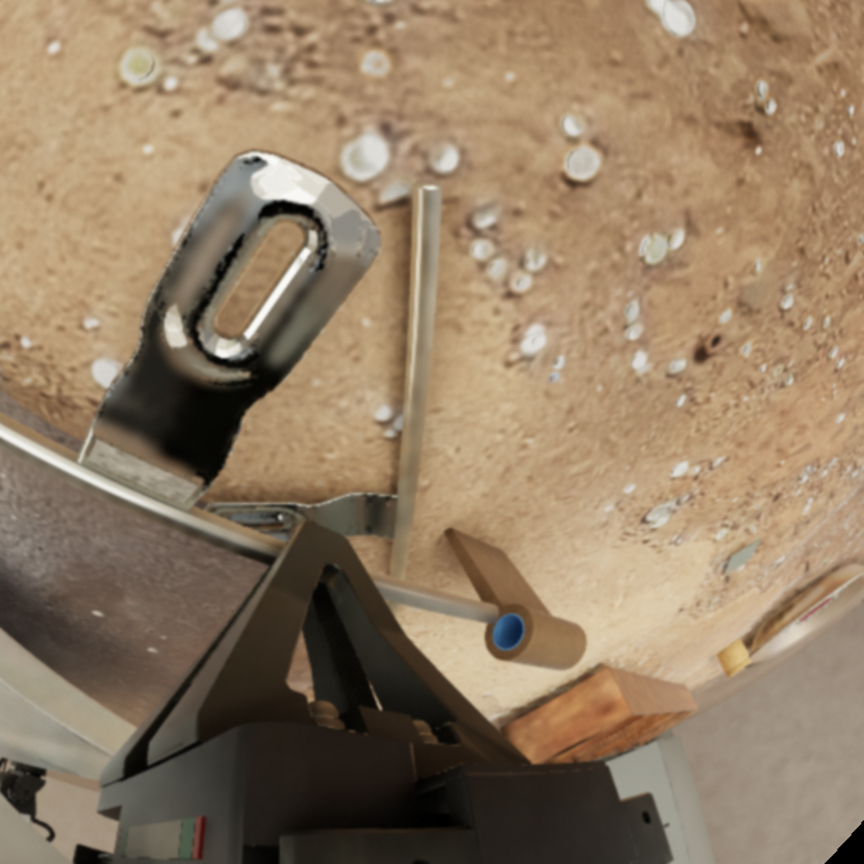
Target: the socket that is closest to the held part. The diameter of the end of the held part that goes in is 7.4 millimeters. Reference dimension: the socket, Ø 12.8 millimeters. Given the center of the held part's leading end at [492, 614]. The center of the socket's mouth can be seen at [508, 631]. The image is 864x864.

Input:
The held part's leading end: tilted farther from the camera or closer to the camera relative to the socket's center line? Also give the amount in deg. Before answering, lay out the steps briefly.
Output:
If it were straight, the held part would be seen about 38° from end-on
It's seen about 39° from end-on
Its tail end leans 39 - 38 = 1° farther from the camera, so its leading end points closer to the camera
Answer: 1° closer
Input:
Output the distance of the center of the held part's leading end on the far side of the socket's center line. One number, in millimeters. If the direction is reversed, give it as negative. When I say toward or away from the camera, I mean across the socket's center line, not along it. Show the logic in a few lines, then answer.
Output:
Leading end at [492, 614], socket at [508, 631]
Gap along the axis ≈ 6.3 mm
Pushed straight in, it lands at [502, 617]
Its miss has a component of 10.4 px farther from the camera
Scale that way ≈ 2.11 px/mm
Offset = 10.4 / 2.11 = 4.9 mm
Answer: 4.9
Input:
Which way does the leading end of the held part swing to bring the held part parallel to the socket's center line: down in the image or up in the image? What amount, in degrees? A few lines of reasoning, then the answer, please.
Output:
Leading end at [492, 614]
50 mm back along its center line: [390, 588]
If it were straight, that would be at [394, 580]
The difference has a component of 9.2 px down in the image
At about 3.28 px/mm, that's 9.2 / 3.28 = 2.8 mm
Its tail end leans asin(2.8 / 50) = 3° that way, so its leading end points up in the image
Answer: 3° down
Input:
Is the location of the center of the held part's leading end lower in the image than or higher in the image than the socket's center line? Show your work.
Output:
Leading end at [492, 614], socket at [508, 631]
Gap along the axis ≈ 6.3 mm
Pushed straight in, it lands at [502, 617]
Its miss has a component of 12.1 px up in the image
Scale that way ≈ 2.67 px/mm
Offset = 12.1 / 2.67 = 4.5 mm
Answer: Higher
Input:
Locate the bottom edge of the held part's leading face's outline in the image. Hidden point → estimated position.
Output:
[489, 623]
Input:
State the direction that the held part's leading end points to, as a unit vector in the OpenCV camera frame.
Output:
[0.81, 0.45, 0.37]
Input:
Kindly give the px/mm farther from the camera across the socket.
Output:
2.1
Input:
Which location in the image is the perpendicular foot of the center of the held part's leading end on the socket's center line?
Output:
[498, 629]
